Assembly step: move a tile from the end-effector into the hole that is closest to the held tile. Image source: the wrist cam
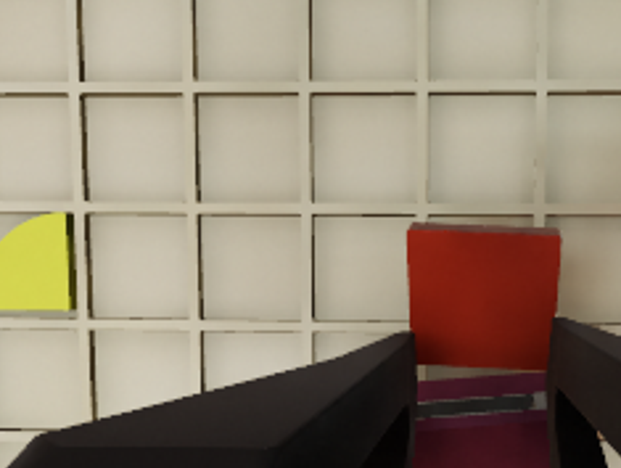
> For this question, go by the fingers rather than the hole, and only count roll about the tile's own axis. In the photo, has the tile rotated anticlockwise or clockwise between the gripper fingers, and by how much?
It has rotated 4° clockwise between the fingers.
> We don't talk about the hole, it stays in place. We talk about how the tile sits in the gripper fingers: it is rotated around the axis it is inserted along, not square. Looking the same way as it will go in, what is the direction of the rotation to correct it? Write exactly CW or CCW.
CCW
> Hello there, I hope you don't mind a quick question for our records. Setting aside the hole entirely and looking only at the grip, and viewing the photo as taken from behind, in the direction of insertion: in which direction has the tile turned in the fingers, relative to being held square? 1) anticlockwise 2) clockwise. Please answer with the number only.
2
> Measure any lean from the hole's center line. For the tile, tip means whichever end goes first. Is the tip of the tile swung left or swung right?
It's swung left.
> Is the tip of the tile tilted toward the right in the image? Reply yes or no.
no
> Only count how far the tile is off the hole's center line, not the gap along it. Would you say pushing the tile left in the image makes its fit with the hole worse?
No
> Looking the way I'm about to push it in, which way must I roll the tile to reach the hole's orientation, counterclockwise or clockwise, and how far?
Counterclockwise, 9°.
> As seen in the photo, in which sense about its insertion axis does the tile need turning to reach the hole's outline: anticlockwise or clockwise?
anticlockwise
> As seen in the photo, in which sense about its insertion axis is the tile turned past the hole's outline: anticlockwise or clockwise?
clockwise
